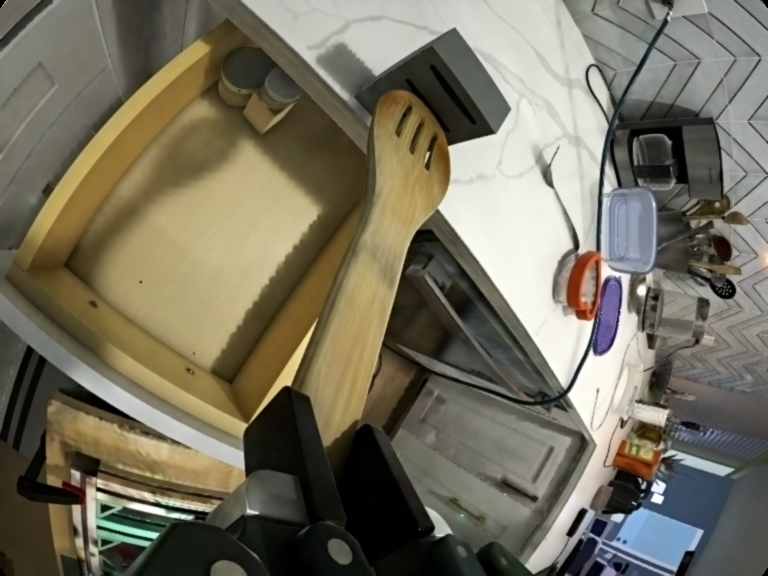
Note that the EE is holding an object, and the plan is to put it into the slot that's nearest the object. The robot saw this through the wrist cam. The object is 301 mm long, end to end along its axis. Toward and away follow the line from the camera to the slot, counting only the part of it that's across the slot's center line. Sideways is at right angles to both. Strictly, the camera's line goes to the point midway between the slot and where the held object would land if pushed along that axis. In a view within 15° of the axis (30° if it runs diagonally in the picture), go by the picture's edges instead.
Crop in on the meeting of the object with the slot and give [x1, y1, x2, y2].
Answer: [210, 40, 510, 340]
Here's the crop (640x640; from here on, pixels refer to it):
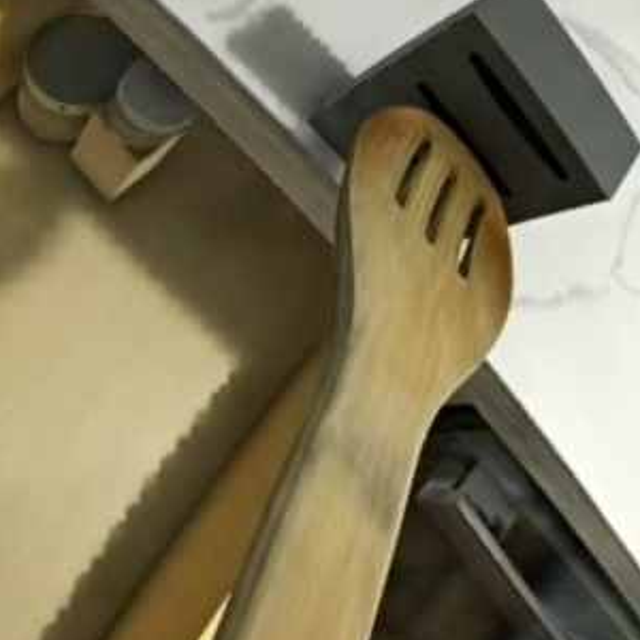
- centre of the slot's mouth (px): (464, 141)
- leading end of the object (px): (464, 148)
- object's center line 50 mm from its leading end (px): (436, 225)
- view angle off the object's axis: 25 deg
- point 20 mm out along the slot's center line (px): (432, 177)
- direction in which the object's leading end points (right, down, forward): [0.24, -0.80, 0.54]
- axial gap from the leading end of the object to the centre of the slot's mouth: 1.5 mm
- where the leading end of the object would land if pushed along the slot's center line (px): (466, 145)
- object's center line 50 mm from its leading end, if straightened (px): (377, 249)
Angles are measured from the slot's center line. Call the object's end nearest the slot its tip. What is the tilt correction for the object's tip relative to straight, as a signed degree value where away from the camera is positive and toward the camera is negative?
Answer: -23°
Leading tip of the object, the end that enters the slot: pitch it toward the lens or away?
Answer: Toward the lens
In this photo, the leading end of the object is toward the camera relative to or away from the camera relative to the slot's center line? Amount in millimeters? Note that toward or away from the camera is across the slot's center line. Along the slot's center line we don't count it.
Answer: away, 0.6 mm
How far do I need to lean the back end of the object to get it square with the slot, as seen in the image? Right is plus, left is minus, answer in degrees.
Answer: -8°
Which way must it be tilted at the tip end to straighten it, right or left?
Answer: right
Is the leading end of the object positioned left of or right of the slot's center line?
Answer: right
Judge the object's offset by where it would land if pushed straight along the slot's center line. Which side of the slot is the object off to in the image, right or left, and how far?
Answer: Right, 1.4 mm
